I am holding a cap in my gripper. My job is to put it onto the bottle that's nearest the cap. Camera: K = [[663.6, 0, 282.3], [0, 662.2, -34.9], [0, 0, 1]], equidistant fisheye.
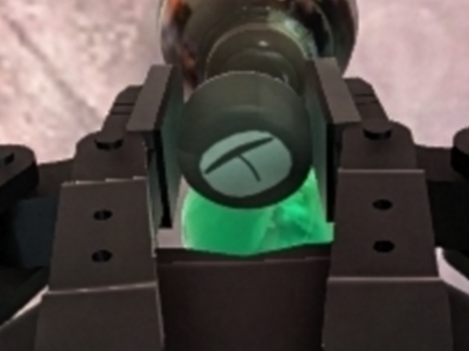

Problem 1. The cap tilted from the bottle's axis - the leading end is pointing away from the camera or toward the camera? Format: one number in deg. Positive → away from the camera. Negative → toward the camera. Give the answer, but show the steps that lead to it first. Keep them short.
If it were straight, the cap would be seen about 27° from end-on
It's seen about 36° from end-on
Its back end leans 36 - 27 = 9° away from the camera, so its leading end points toward the camera
Answer: -9

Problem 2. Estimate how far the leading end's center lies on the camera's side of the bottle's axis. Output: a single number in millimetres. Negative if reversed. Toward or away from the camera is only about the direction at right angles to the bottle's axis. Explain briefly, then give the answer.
Leading end at x=245, y=122, bottle at x=257, y=87
Gap along the axis ≈ 12.8 mm
Pushed straight on, it lands at x=245, y=98
Its miss has a component of 10.6 px away from the camera
Scale that way ≈ 3.68 px/mm
Offset = 10.6 / 3.68 = 2.9 mm
Answer: -2.9

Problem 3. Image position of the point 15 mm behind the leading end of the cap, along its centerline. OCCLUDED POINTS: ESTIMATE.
x=246, y=163

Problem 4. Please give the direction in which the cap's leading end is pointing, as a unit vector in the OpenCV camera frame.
[-0.06, -0.38, 0.92]
